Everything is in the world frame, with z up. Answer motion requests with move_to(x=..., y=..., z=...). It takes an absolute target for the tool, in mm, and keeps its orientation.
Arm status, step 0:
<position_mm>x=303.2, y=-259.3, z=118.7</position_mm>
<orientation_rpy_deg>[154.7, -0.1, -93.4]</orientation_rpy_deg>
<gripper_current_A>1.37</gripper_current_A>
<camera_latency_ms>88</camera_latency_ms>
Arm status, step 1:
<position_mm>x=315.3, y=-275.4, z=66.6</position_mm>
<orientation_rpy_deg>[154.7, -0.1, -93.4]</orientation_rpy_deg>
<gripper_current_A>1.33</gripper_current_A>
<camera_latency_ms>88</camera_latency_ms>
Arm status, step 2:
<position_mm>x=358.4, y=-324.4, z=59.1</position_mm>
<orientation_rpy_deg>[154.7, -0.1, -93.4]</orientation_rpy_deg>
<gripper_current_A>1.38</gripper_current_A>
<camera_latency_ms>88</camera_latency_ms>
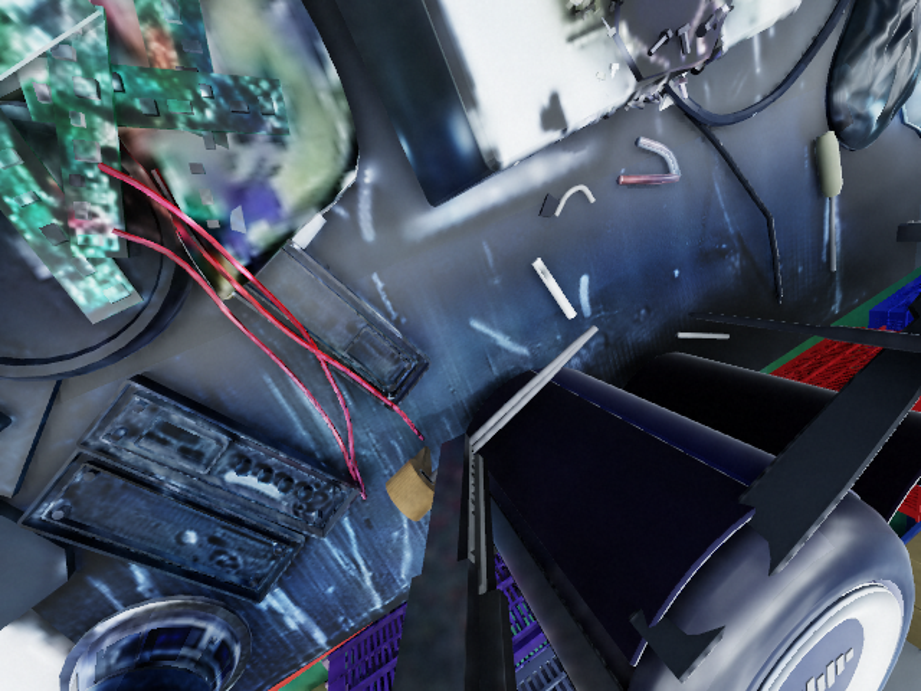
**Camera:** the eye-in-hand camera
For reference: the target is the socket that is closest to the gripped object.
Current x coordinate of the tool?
358.4 mm

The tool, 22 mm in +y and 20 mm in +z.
move_to(x=358.4, y=-302.4, z=79.1)

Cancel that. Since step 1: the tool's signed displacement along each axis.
x=43.1, y=-49.0, z=-7.5

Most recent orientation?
[154.7, -0.1, -93.4]
